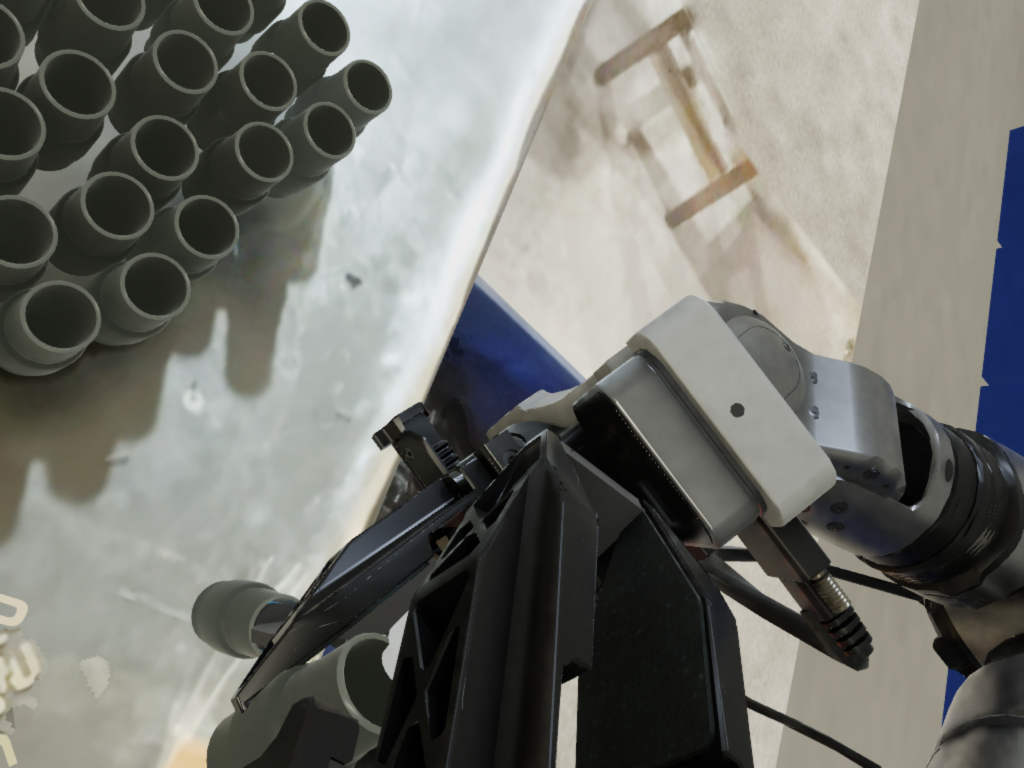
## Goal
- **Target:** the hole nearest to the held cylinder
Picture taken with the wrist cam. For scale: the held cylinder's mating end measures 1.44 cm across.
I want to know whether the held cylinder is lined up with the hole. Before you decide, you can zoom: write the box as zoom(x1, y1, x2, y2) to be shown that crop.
zoom(310, 588, 490, 768)
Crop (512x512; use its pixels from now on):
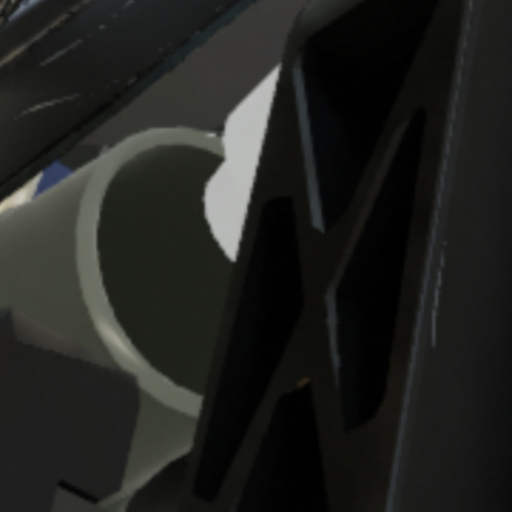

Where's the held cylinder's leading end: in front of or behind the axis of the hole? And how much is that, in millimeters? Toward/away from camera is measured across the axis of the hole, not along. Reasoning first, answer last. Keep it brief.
Leading end at (259, 229), hole at (206, 264)
Gap along the axis ≈ 4.4 mm
Pushed straight in, it lands at (222, 253)
Its miss has a component of 18.6 px away from the viewer
Scale that way ≈ 10.67 px/mm
Offset = 18.6 / 10.67 = 1.7 mm
=> Behind, 1.7 mm

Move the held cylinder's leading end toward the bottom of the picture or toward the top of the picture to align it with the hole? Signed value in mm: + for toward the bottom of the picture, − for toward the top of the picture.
0.1

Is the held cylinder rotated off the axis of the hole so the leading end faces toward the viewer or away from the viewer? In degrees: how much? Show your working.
Leading end at (259, 229)
10 mm back along its center line: (350, 141)
If it were straight, that would be at (349, 173)
The difference has a component of 21.3 px away from the viewer
At about 10.13 px/mm, that's 21.3 / 10.13 = 2.1 mm
Its tail end leans asin(2.1 / 10) = 12° that way, so its leading end points toward the viewer
=> Toward, 12°

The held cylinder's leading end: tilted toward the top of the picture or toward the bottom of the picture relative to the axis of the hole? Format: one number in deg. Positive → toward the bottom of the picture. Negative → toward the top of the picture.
11
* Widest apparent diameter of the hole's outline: 267 px
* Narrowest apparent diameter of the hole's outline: 197 px
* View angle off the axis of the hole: 43°
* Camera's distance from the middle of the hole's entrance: 18.2 cm
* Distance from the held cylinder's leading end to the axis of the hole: 1.7 mm
